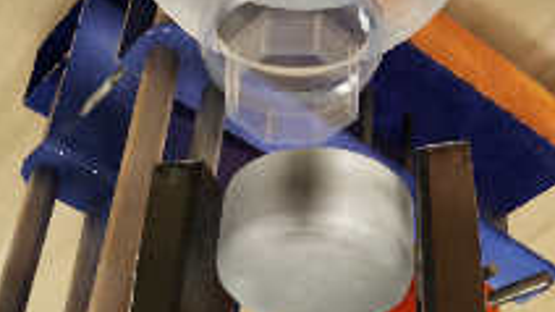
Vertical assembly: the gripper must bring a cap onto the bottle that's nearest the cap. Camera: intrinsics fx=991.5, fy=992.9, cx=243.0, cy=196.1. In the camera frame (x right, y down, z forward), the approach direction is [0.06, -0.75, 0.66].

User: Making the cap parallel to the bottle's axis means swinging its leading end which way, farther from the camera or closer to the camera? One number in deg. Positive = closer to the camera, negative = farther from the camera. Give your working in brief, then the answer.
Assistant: If it were straight, the cap would be seen about 49° from end-on
It's seen about 53° from end-on
Its back end leans 53 - 49 = 4° farther from the camera, so its leading end points closer to the camera
=> -4
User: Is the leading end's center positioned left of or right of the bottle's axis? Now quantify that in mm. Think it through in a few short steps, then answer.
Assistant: Leading end at [317, 210], bottle at [292, 99]
Gap along the axis ≈ 22.4 mm
Pushed straight on, it lands at [320, 98]
Its miss has a component of 27.7 px right
Scale that way ≈ 6.54 px/mm
Offset = 27.7 / 6.54 = 4.2 mm
=> 4.2 mm right
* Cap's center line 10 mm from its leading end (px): [314, 270]
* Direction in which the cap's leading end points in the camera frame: [0.10, -0.79, 0.60]
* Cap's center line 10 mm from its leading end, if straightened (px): [316, 268]
